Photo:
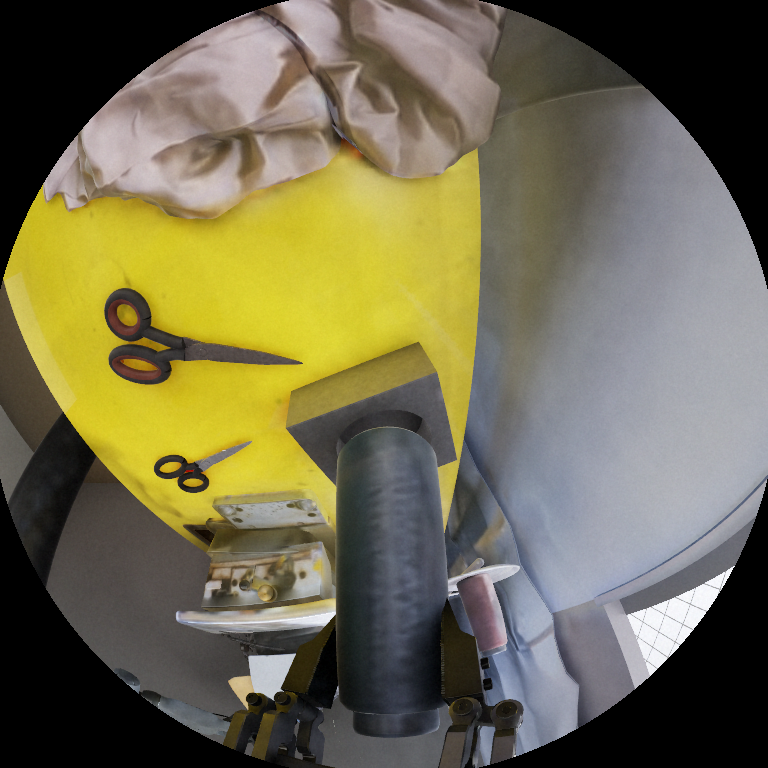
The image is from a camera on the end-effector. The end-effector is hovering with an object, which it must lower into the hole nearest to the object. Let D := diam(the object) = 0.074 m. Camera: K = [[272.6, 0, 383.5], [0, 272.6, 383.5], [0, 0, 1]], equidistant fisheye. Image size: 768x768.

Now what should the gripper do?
Swing the object's rear end 8 degrees to the right and 9 degrees away from the viewer, pivoting on its leading end. Shift the object 1 mm to the right. Then push it straight in.
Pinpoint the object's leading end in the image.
(387, 462)
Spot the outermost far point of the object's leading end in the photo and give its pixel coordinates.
(393, 491)
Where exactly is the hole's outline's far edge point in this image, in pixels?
(391, 473)
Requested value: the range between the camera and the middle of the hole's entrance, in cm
21.8 cm
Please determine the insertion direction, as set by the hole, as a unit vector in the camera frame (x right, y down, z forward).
[-0.17, -0.58, 0.80]
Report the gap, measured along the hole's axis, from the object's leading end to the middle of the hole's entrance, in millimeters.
16
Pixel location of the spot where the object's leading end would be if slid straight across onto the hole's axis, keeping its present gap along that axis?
(388, 462)
